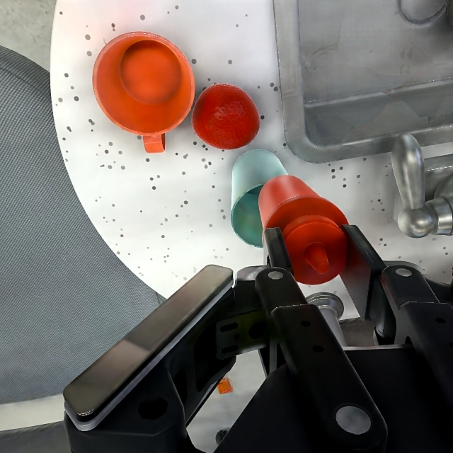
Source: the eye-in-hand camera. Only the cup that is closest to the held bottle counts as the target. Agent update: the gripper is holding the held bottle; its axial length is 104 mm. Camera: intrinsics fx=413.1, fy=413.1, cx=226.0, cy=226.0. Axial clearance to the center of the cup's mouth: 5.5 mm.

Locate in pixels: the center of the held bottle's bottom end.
(284, 200)

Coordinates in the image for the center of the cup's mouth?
(269, 217)

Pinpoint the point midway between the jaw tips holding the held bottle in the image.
(309, 247)

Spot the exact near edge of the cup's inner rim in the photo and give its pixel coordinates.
(259, 186)

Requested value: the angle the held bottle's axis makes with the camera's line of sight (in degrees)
16

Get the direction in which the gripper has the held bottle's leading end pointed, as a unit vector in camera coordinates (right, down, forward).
[0.00, -0.29, 0.96]

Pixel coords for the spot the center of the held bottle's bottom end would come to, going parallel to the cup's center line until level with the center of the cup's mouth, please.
(282, 195)

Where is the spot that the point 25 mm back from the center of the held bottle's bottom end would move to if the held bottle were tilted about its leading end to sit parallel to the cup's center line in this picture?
(291, 222)

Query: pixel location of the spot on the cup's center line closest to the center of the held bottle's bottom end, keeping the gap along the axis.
(270, 221)

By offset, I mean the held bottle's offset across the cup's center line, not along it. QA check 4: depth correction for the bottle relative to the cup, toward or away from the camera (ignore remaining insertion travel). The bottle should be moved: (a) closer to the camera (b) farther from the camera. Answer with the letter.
b

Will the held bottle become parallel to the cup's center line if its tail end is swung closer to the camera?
No

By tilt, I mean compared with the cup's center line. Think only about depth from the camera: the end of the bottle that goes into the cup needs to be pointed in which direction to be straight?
Toward the camera

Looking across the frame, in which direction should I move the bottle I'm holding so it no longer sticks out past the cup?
To the left.

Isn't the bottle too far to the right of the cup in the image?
Yes
